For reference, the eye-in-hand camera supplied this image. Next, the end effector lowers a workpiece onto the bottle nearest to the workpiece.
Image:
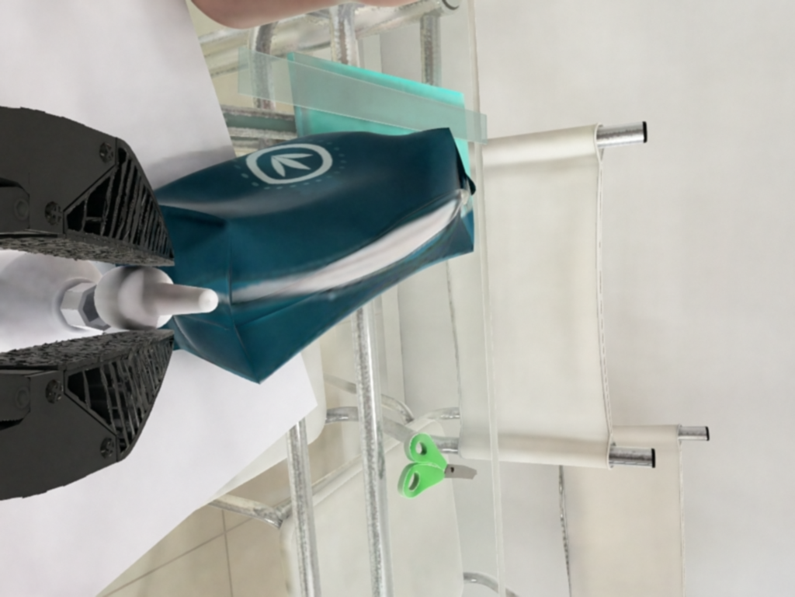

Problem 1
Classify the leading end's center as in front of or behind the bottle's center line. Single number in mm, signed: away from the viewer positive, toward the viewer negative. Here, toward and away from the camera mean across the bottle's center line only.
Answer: 3
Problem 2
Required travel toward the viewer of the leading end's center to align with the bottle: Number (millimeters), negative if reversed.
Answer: 3
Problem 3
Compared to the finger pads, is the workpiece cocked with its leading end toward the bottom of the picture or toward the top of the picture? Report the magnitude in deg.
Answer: 0°
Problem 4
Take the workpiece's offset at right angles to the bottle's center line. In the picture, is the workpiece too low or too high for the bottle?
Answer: It's too high in the picture.
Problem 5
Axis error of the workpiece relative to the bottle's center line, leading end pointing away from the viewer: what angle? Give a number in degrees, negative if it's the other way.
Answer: -1
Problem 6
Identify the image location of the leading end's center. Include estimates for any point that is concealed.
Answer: x=123, y=297
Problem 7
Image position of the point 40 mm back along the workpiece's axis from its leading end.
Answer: x=205, y=300
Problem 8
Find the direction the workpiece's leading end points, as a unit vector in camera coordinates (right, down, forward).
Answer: [-0.80, -0.02, 0.60]
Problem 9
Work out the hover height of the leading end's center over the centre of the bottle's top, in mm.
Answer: 8 mm
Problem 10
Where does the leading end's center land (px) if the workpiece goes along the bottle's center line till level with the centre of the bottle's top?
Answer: x=110, y=297
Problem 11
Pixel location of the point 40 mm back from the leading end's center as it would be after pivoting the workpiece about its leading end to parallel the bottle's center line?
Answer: x=203, y=301
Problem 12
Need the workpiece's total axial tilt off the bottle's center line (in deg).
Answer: 1°
